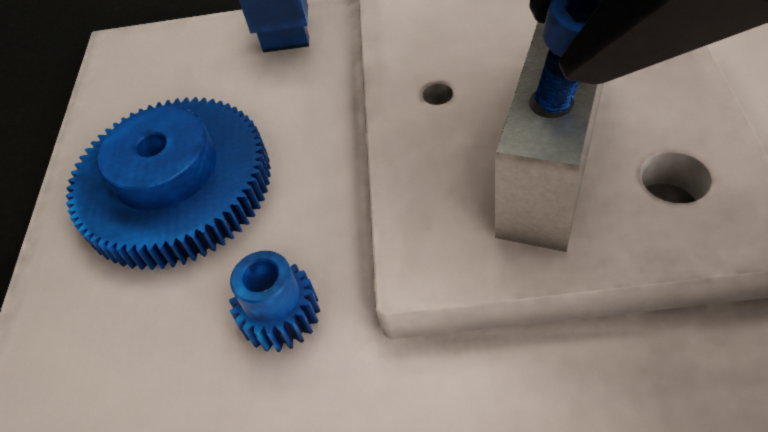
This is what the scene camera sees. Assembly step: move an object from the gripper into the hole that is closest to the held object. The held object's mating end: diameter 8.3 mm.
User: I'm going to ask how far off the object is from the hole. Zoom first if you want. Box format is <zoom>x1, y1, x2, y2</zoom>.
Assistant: <zoom>440, 0, 610, 170</zoom>
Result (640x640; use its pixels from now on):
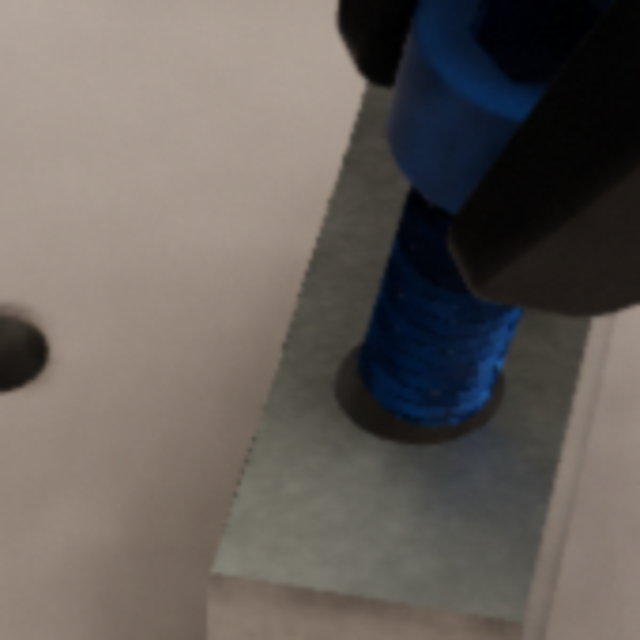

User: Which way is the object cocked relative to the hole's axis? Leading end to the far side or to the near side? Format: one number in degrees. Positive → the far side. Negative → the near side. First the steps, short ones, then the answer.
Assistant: Leading end at [424, 375]
20 mm back along its center line: [503, 143]
If it were straight, that would be at [449, 104]
The difference has a component of 30.8 px to the near side
At about 12.05 px/mm, that's 30.8 / 12.05 = 2.6 mm
Its top leans asin(2.6 / 20) = 7° that way, so its leading end points to the far side
Answer: +7

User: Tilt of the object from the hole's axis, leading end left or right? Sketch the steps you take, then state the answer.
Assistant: Leading end at [424, 375]
20 mm back along its center line: [503, 143]
If it were straight, that would be at [449, 104]
The difference has a component of 56.9 px right
At about 19.19 px/mm, that's 56.9 / 19.19 = 3.0 mm
Its top leans asin(3.0 / 20) = 9° that way, so its leading end points left
Answer: left
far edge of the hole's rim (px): [424, 326]
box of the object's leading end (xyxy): [356, 320, 493, 431]
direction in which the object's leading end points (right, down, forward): [0.01, 0.47, 0.88]
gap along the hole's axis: 1.4 mm
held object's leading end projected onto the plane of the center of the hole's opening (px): [423, 392]
